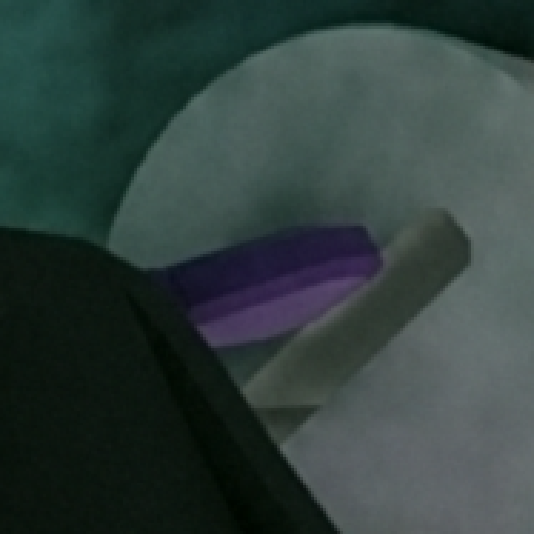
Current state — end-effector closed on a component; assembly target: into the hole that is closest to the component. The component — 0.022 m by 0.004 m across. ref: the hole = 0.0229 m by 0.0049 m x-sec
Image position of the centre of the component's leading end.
x=261, y=330
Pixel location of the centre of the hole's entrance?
x=341, y=339
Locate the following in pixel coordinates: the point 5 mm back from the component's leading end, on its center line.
x=218, y=337
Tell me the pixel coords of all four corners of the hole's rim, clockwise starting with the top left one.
x=211, y=418, x=437, y=197, x=481, y=254, x=249, y=475
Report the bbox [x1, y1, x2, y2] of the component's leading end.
[146, 222, 385, 430]
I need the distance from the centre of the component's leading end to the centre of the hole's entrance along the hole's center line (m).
0.0034 m
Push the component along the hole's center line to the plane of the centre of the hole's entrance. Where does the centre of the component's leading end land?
x=288, y=330
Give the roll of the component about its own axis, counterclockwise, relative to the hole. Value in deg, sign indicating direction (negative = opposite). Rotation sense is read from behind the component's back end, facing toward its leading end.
-8
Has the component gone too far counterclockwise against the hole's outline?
No
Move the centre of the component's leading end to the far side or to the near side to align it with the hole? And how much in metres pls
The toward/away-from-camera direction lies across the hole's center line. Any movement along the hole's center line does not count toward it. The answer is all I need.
Near side, 0.0041 m
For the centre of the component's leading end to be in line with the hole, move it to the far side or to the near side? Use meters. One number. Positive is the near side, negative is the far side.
0.0041
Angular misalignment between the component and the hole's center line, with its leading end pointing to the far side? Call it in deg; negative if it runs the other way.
0
